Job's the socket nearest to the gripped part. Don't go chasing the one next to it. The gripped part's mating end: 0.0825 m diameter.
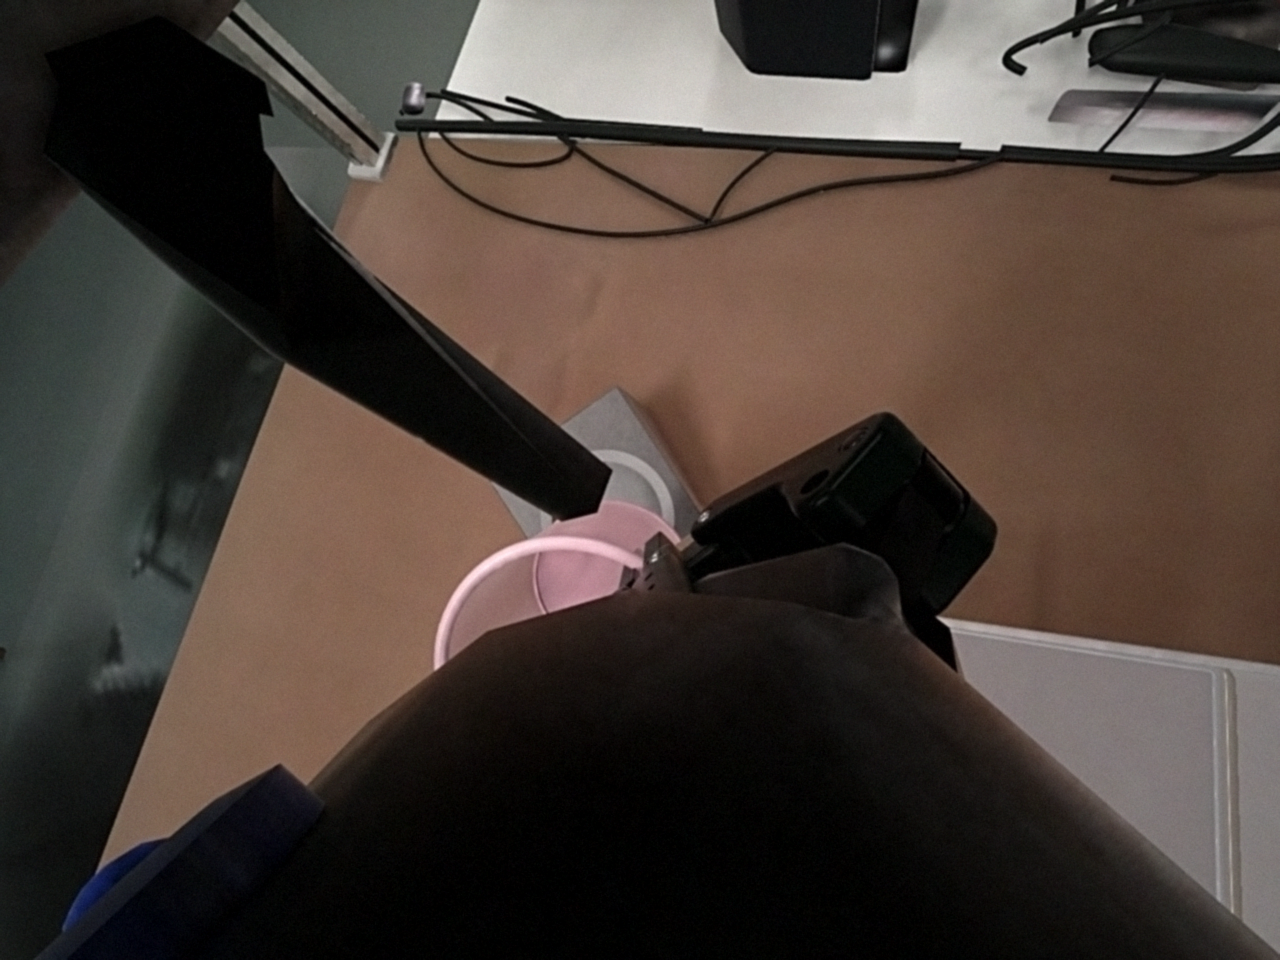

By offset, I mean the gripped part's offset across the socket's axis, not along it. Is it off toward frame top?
No
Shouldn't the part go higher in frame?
Yes
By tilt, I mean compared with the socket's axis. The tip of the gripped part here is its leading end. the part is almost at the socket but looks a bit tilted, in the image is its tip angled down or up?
its tip is angled up.
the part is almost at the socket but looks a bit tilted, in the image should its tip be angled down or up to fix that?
its tip should be angled down.
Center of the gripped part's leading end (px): (612, 577)
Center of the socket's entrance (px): (606, 517)
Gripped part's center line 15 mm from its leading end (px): (608, 587)
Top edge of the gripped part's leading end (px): (611, 498)
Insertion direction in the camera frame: [0.13, -0.08, 0.99]
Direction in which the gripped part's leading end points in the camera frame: [0.09, -0.13, 0.99]
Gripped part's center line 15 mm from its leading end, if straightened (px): (606, 586)
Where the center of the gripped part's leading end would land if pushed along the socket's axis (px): (640, 537)
